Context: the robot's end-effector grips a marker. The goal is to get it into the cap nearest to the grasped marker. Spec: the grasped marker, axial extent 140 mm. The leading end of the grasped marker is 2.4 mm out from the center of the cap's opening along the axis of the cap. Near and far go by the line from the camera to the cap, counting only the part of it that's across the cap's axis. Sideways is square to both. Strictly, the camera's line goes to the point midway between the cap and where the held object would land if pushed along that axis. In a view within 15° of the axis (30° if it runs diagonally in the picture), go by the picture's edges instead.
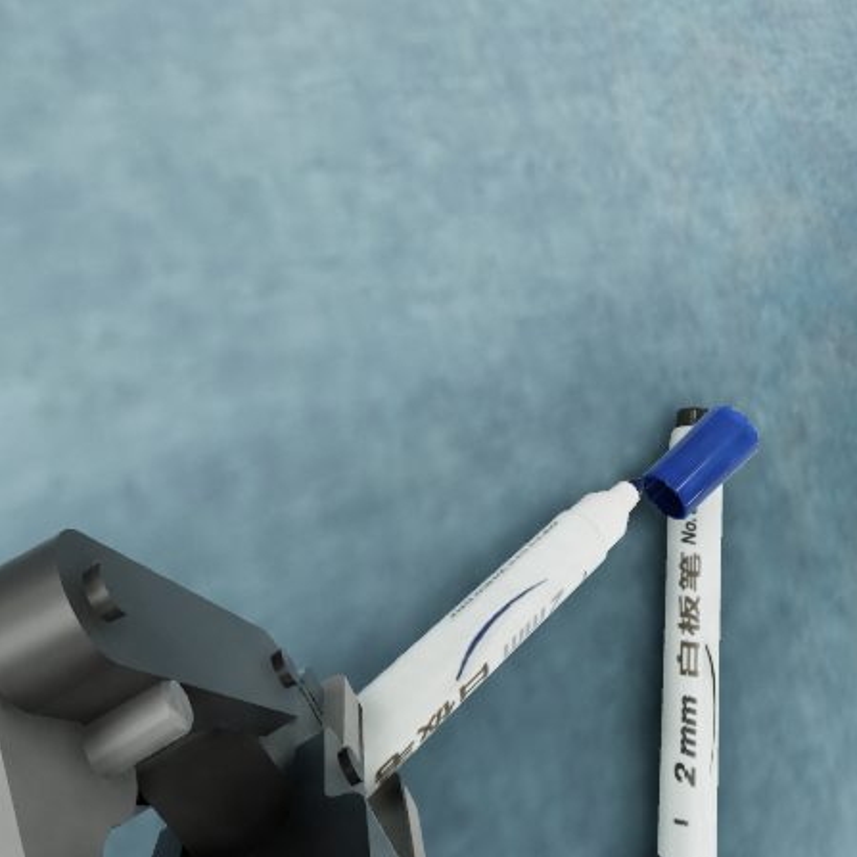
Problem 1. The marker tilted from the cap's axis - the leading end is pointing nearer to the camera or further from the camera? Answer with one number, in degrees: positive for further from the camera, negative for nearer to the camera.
16
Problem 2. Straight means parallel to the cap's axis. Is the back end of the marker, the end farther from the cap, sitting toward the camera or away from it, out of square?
Toward the camera
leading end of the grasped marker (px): (640, 480)
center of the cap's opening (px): (663, 497)
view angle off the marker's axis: 48°
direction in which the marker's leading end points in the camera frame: [0.65, -0.38, 0.66]
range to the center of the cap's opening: 23.2 cm
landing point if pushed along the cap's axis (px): (646, 475)
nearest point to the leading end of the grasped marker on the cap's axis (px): (657, 503)
